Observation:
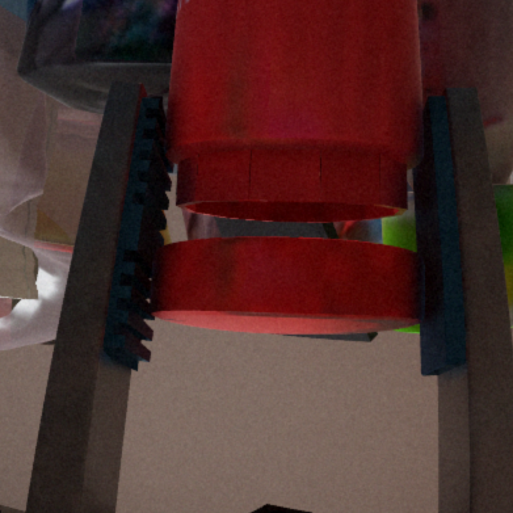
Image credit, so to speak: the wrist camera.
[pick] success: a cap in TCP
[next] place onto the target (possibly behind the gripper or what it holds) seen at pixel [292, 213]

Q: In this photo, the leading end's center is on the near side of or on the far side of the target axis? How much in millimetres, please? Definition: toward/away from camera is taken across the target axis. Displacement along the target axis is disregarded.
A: Can't tell exactly from this view: probably between 8.0 mm to the near side and 3.0 mm to the far side. A closer look or another angle would help.

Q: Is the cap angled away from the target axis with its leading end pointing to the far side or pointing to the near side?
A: Far side

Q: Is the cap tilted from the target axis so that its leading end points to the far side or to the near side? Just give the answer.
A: Far side

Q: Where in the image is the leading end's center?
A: (288, 261)

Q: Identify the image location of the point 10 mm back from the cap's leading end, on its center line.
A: (286, 315)

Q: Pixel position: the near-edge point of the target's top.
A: (292, 200)

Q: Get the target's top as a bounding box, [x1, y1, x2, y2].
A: [176, 199, 405, 222]

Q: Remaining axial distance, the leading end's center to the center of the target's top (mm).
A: 9.0 mm

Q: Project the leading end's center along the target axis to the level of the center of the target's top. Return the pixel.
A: (290, 213)
